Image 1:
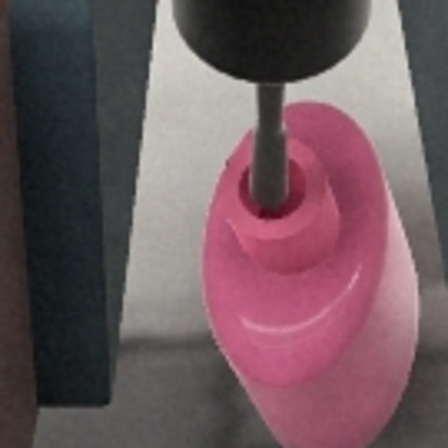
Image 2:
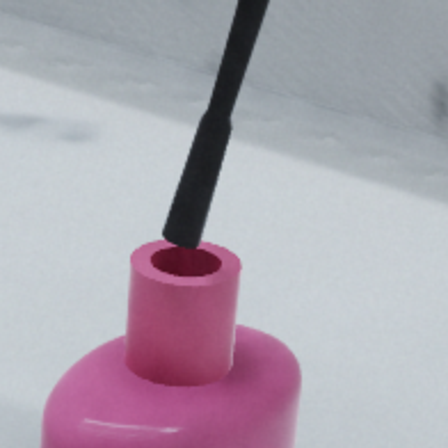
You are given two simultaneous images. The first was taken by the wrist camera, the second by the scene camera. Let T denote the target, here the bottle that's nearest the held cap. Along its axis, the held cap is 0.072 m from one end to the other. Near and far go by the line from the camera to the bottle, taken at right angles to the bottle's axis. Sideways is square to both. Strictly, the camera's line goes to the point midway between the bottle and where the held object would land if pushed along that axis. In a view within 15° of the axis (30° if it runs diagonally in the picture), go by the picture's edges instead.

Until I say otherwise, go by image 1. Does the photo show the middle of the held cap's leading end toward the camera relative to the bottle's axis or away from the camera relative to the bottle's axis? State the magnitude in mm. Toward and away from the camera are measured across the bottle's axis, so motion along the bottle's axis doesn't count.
1.5 mm toward
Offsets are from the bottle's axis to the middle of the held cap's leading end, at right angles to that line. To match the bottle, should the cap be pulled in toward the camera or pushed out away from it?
Pushed out
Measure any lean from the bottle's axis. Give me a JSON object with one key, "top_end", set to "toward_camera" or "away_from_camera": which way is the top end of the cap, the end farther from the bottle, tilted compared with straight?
{"top_end": "away_from_camera"}
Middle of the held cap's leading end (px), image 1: [269, 190]
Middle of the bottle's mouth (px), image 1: [272, 187]
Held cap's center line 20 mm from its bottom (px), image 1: [270, 85]
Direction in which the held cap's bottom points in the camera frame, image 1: [0.01, 0.63, 0.77]
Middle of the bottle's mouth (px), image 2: [185, 261]
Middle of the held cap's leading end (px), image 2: [180, 238]
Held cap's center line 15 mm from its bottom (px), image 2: [225, 92]
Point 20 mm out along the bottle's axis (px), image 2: [202, 60]
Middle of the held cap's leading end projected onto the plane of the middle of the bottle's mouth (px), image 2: [178, 266]
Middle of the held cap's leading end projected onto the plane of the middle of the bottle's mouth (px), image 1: [274, 201]
